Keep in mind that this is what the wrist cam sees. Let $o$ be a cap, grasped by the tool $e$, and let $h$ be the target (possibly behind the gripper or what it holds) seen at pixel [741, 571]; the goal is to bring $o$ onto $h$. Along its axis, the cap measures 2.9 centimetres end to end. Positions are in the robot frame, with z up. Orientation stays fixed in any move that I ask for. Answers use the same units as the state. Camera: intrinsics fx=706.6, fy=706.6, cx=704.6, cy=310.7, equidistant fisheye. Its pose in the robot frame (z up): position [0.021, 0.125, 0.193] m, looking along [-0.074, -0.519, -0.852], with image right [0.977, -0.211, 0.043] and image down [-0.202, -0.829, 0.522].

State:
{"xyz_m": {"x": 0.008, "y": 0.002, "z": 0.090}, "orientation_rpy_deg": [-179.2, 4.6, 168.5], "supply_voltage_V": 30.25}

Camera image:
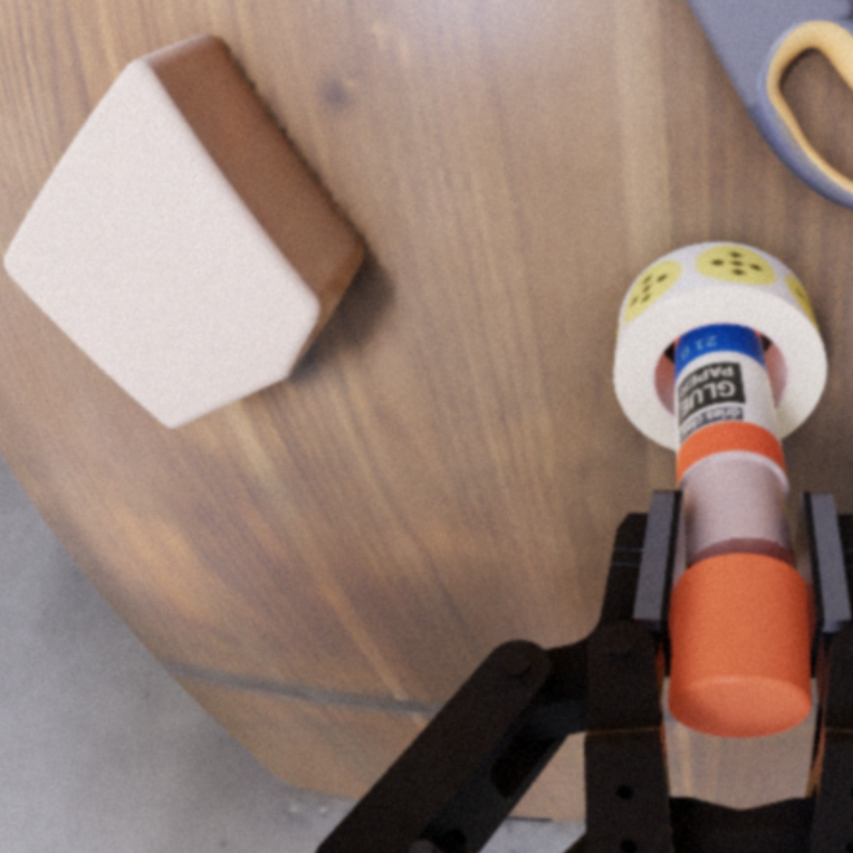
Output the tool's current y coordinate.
0.002 m
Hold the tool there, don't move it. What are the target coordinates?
{"x": 0.008, "y": 0.002, "z": 0.090}
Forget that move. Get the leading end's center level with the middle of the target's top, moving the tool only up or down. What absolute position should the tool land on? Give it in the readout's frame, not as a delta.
{"x": 0.008, "y": 0.002, "z": 0.083}
